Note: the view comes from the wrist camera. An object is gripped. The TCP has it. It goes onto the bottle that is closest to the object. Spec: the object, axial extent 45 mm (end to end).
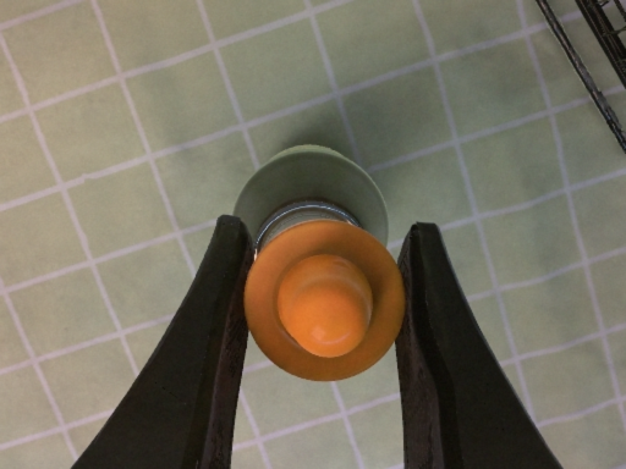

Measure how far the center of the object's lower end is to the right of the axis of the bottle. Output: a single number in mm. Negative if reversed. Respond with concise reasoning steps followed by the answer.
Leading end at x=322, y=292, bottle at x=311, y=263
Gap along the axis ≈ 28.0 mm
Pushed straight on, it lands at x=319, y=263
Its miss has a component of 8.1 px right
Scale that way ≈ 3.83 px/mm
Offset = 8.1 / 3.83 = 2.1 mm
So: +2.1
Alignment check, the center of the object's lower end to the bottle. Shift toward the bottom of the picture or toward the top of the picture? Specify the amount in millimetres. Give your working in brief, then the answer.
Leading end at x=322, y=292, bottle at x=311, y=263
Gap along the axis ≈ 28.0 mm
Pushed straight on, it lands at x=319, y=263
Its miss has a component of 0.4 px toward the top of the picture
Scale that way ≈ 3.73 px/mm
Offset = 0.4 / 3.73 = 0.1 mm
So: down, 0.1 mm
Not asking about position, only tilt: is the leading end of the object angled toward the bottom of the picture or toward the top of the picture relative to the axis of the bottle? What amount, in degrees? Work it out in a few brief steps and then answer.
Leading end at x=322, y=292
30 mm back along its center line: x=327, y=309
If it were straight, that would be at x=327, y=342
The difference has a component of 32.3 px toward the top of the picture
At about 5.88 px/mm, that's 32.3 / 5.88 = 5.5 mm
Its tail end leans asin(5.5 / 30) = 11° that way, so its leading end points toward the bottom of the picture
So: down, 11 degrees
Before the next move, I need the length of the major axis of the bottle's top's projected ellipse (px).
99 px
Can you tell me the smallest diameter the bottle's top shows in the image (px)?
96 px
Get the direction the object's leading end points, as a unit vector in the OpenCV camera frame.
[-0.01, 0.01, 1.00]
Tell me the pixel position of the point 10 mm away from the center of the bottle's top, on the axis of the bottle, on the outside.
x=311, y=272
